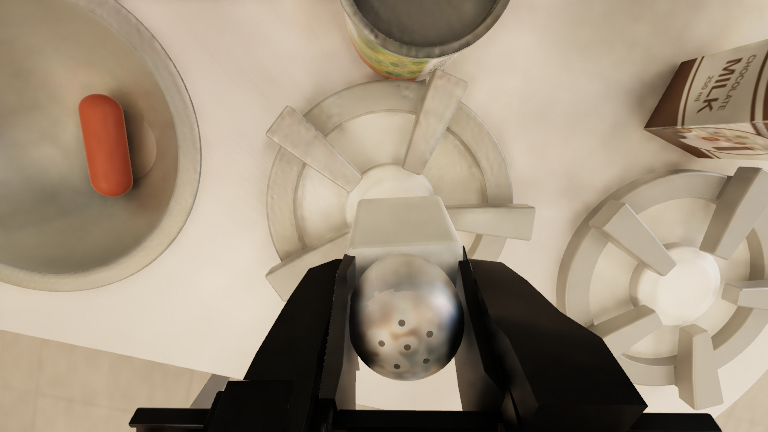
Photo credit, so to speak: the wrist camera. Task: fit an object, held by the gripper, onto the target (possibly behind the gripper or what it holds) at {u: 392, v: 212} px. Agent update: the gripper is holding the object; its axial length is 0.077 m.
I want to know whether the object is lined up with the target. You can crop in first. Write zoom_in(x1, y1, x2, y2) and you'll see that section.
zoom_in(230, 90, 530, 390)
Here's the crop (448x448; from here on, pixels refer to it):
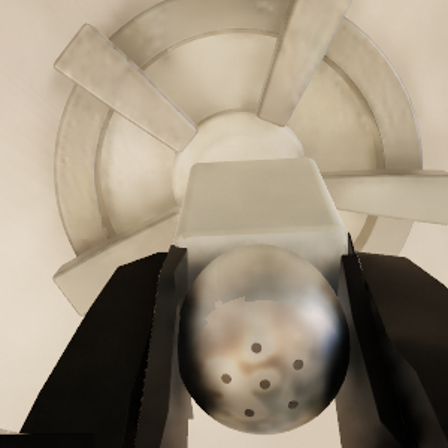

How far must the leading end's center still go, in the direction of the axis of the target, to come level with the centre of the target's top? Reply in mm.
Hard to tell when looking along the axis: probably 26 to 45 mm. A look from the side would settle it.

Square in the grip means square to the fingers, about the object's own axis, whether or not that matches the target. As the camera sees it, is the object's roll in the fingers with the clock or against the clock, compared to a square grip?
against the clock

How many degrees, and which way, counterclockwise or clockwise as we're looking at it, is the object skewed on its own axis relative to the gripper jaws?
2 degrees counterclockwise

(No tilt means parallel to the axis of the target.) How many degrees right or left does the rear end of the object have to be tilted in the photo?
4° right.

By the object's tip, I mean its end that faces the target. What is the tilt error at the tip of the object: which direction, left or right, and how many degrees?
Right, 4°

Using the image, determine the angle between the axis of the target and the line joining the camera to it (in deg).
11

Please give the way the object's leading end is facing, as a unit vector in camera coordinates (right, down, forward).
[0.02, -0.22, 0.97]

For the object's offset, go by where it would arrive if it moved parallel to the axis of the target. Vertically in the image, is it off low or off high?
Low

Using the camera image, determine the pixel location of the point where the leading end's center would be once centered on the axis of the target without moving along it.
(251, 209)

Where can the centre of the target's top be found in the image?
(242, 182)

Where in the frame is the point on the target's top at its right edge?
(293, 182)

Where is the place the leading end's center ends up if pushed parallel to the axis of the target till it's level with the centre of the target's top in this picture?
(245, 191)

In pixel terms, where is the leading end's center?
(255, 220)

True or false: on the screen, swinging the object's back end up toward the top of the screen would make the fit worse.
False

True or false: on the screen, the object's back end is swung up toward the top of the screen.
False

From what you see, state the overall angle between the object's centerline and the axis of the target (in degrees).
4
